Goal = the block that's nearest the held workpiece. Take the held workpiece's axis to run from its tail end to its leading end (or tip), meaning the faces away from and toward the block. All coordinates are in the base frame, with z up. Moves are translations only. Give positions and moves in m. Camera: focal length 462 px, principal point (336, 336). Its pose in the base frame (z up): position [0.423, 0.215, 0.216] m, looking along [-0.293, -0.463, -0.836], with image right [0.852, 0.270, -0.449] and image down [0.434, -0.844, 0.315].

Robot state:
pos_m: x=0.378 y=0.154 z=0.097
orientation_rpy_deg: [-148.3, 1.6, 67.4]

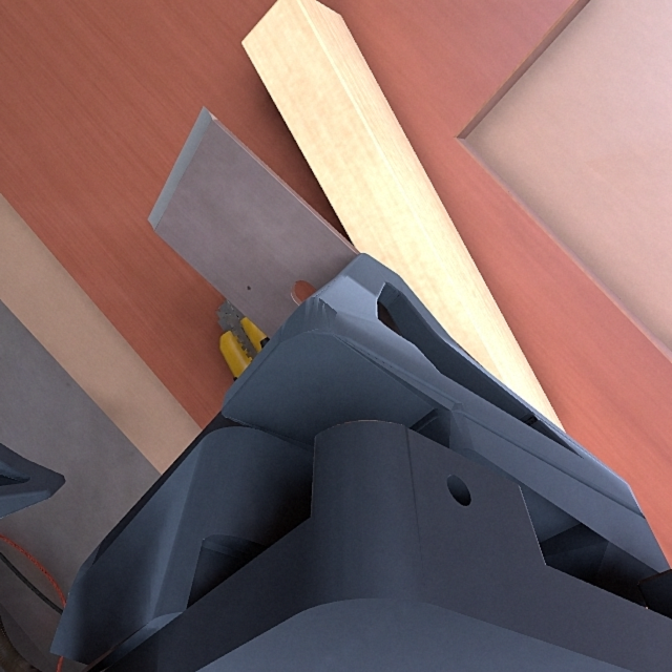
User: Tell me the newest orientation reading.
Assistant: [-148.3, 1.6, 67.4]
